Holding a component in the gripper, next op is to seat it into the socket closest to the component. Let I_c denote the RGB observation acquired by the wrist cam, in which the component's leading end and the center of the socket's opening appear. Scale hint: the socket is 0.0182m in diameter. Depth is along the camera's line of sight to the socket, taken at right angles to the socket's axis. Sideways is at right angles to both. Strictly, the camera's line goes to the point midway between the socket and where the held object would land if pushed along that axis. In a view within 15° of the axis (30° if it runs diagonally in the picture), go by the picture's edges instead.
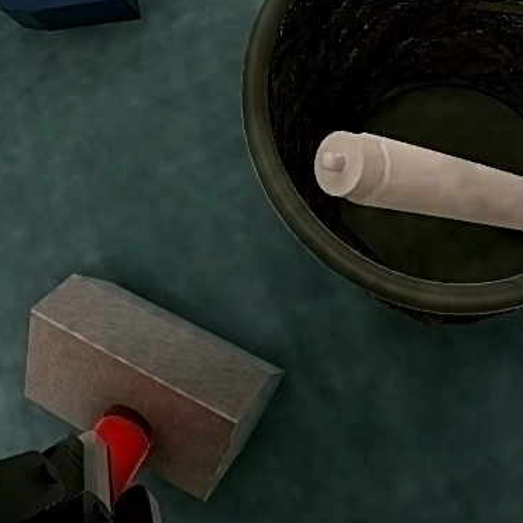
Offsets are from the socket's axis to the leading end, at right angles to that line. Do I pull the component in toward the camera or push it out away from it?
Pull it in toward the camera, 1.7 mm.
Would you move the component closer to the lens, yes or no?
Yes
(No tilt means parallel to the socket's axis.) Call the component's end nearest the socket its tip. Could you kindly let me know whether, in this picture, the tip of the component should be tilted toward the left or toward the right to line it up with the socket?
The tip should be tilted toward the right.
